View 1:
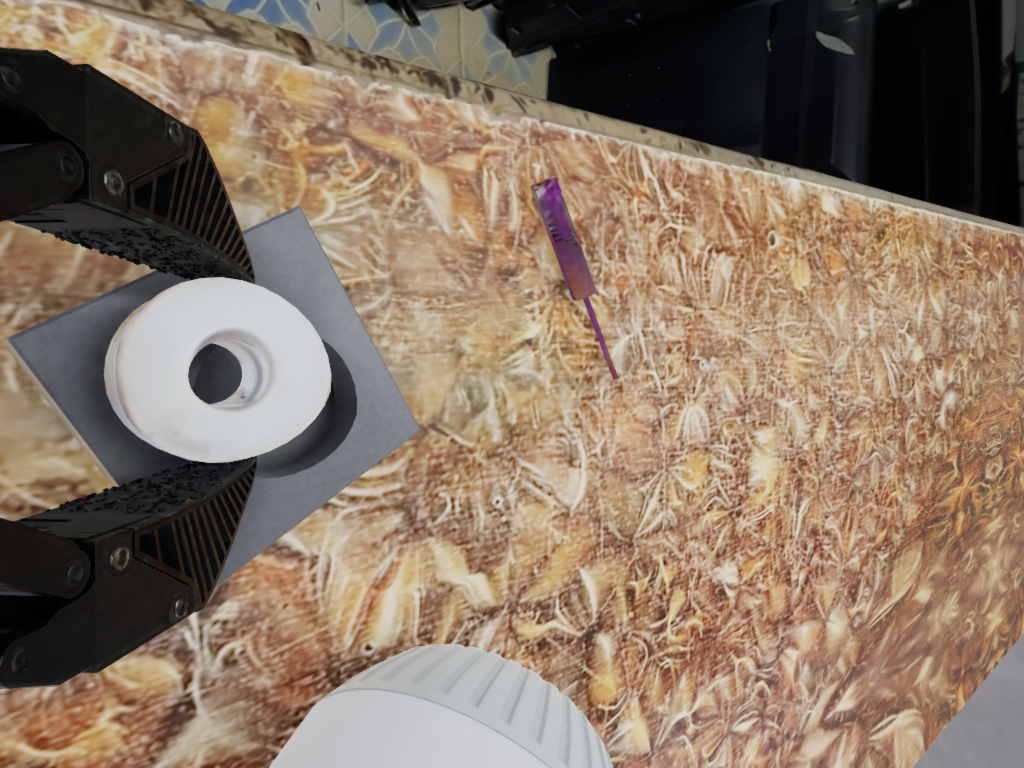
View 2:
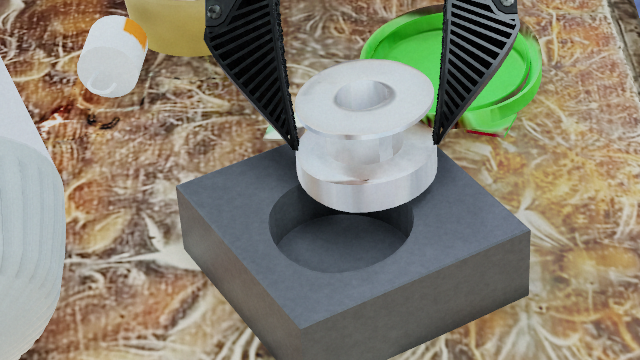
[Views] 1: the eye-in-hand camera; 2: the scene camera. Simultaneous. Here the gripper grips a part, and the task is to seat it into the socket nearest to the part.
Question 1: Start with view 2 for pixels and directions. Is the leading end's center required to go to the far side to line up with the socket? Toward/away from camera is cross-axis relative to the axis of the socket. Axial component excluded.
No

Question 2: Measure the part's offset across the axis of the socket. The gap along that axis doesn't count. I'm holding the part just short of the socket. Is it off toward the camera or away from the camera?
It's off away from the camera.

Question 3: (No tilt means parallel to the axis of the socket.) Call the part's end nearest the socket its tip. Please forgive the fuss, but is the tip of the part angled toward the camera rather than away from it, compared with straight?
Yes

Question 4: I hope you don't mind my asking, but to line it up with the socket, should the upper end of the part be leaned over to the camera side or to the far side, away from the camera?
Camera side

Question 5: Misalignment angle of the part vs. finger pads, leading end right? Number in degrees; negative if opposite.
0
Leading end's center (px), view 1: x=209, y=374
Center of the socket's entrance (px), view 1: x=281, y=402
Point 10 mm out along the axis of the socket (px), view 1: x=292, y=403
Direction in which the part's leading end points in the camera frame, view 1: [-0.58, -0.01, 0.81]
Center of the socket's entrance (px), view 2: x=338, y=222
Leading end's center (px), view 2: x=364, y=169
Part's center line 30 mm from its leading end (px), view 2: x=361, y=98
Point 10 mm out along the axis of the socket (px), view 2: x=337, y=199
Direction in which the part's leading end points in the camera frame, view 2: [0.05, 0.83, 0.55]
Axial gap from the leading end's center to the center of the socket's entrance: 4.8 mm
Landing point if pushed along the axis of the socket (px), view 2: x=364, y=180
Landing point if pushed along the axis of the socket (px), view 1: x=205, y=374

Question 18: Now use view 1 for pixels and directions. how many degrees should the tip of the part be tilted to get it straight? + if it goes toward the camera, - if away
+4°

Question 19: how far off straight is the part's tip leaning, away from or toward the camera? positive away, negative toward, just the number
+4°
